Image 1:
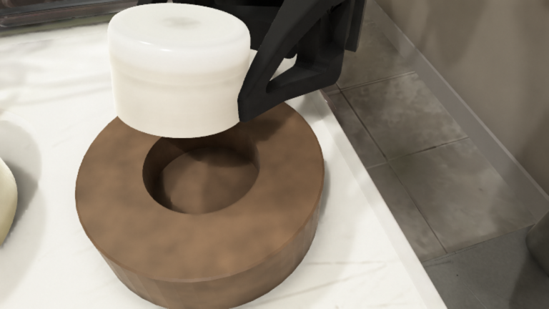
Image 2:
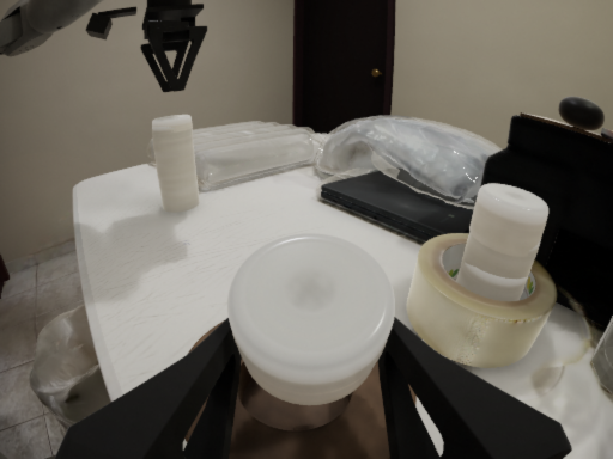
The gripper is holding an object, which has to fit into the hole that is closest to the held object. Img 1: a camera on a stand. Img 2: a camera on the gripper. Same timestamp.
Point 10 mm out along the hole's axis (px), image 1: x=198, y=149
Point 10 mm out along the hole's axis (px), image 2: x=294, y=367
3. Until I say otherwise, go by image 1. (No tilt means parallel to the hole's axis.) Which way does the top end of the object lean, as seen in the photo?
Right
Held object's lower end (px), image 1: x=182, y=103
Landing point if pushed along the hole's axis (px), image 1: x=194, y=153
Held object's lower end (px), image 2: x=309, y=339
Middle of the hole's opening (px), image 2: x=294, y=379
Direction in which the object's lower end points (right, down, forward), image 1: [-0.12, 0.82, 0.56]
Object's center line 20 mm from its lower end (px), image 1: x=181, y=58
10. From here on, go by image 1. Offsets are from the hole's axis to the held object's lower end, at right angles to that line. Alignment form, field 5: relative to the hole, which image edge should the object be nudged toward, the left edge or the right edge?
Right edge
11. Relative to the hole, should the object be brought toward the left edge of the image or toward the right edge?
It should be brought toward the right edge.
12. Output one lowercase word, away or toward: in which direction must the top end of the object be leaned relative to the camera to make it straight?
toward
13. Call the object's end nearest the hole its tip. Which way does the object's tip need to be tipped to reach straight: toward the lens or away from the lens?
Away from the lens, by 14°.
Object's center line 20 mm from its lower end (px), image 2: x=310, y=314
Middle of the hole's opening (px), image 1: x=201, y=163
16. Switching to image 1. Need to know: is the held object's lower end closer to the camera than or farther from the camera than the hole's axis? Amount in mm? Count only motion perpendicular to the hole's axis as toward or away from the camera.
7.0 mm farther
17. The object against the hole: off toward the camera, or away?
away
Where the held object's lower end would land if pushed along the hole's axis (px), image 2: x=308, y=386
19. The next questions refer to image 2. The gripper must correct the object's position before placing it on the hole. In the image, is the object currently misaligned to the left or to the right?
To the right
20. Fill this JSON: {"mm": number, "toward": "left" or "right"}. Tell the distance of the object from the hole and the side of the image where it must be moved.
{"mm": 6.2, "toward": "left"}
